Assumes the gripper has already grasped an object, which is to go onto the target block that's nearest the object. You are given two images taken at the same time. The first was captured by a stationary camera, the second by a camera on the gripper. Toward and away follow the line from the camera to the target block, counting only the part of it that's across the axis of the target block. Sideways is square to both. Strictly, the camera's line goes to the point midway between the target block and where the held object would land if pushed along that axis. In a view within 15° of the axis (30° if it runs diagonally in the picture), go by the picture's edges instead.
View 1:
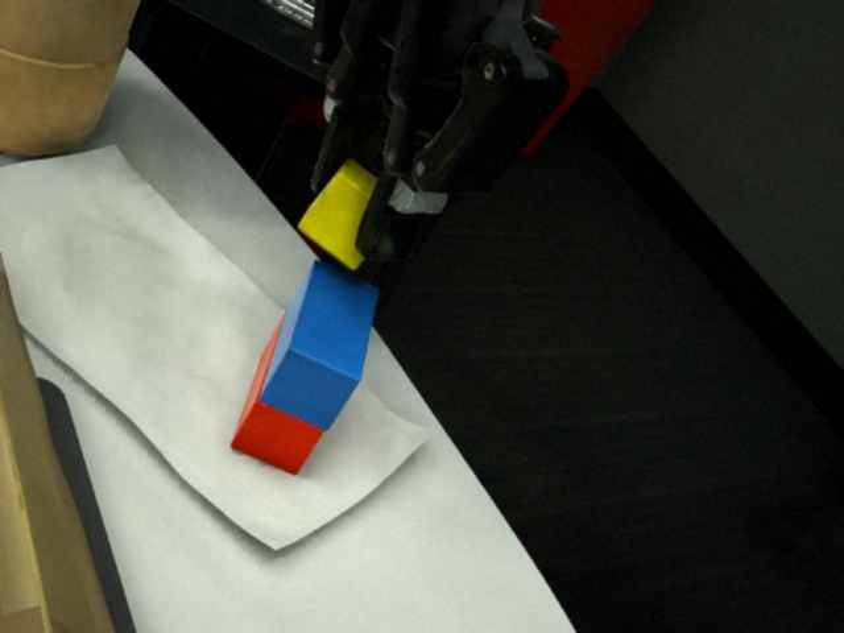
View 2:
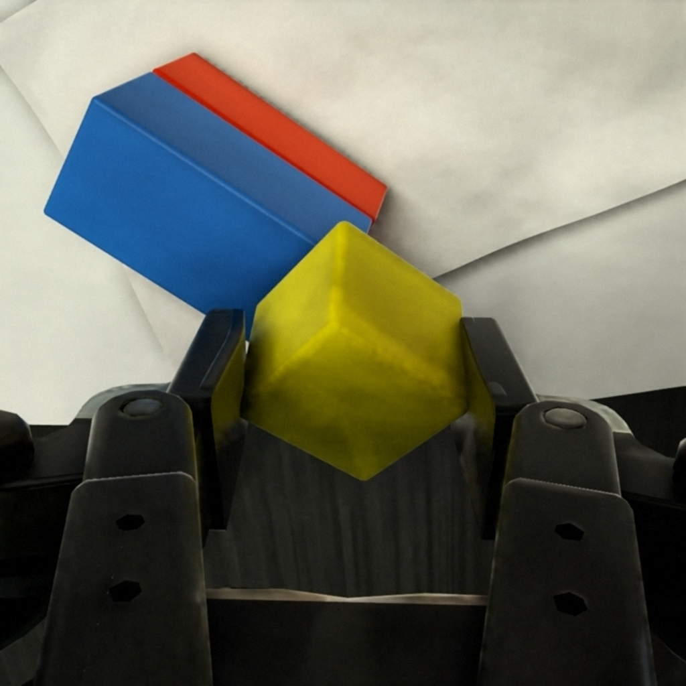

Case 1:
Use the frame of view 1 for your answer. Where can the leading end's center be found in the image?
(329, 240)
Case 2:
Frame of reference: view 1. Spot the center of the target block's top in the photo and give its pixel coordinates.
(337, 316)
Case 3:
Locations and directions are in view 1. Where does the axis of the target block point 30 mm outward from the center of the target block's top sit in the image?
(372, 257)
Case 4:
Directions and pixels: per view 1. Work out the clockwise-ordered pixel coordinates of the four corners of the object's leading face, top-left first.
(307, 209), (362, 251), (353, 273), (295, 228)
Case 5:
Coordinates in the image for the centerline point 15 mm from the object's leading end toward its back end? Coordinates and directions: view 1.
(353, 211)
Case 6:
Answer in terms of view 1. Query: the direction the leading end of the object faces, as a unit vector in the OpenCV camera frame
[-0.62, 0.72, 0.30]
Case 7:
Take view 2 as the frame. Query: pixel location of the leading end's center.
(358, 301)
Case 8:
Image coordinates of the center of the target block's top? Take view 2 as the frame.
(194, 240)
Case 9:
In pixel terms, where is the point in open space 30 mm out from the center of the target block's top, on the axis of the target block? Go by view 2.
(135, 304)
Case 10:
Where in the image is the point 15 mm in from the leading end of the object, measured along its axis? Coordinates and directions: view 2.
(354, 358)
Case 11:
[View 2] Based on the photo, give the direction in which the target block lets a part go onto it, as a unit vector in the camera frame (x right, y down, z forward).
[0.16, -0.47, 0.87]
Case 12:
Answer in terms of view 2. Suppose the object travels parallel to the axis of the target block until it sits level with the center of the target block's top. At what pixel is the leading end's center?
(363, 284)
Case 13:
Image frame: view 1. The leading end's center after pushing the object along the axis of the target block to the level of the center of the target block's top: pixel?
(321, 255)
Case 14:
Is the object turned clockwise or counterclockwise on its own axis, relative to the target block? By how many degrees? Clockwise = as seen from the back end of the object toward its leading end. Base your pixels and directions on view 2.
8° clockwise
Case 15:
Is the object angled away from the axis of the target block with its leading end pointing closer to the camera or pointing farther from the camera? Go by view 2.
Closer
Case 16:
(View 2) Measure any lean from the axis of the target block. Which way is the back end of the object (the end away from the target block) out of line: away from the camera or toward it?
Away from the camera
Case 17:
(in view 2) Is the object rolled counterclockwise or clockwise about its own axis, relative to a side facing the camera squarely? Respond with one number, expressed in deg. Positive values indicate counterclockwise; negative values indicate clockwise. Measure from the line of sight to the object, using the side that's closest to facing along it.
-36
